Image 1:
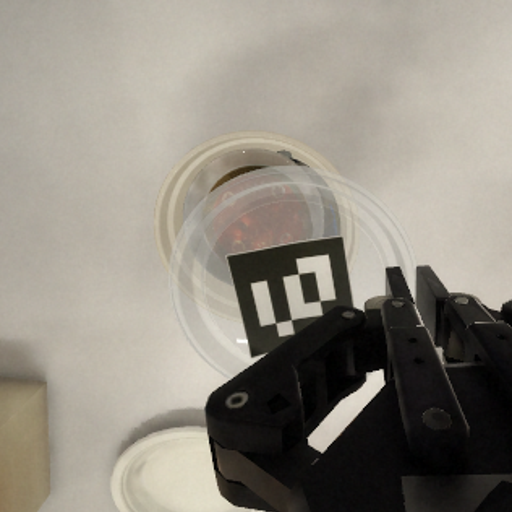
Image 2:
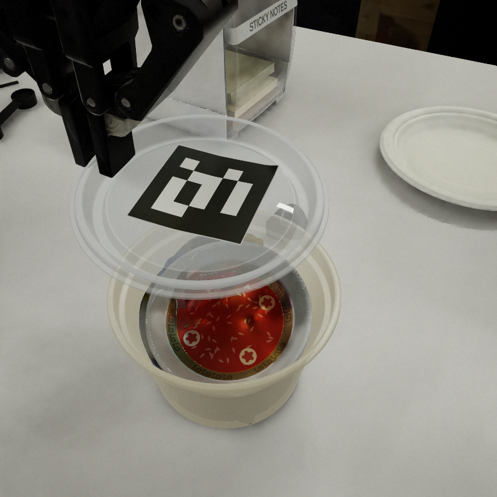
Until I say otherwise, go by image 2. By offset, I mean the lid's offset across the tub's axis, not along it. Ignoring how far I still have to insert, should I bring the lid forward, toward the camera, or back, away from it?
I should bring it forward.
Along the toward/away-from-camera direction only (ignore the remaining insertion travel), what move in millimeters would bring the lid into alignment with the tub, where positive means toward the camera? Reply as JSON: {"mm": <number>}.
{"mm": 26.2}
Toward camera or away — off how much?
26.2 mm away from the camera.
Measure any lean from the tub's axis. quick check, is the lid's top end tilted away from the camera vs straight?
no
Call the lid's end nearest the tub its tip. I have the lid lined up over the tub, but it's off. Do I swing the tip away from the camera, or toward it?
Toward the camera.
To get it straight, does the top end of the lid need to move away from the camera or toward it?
Away
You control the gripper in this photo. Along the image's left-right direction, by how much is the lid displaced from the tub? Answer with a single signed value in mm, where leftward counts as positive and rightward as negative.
+8.4 mm
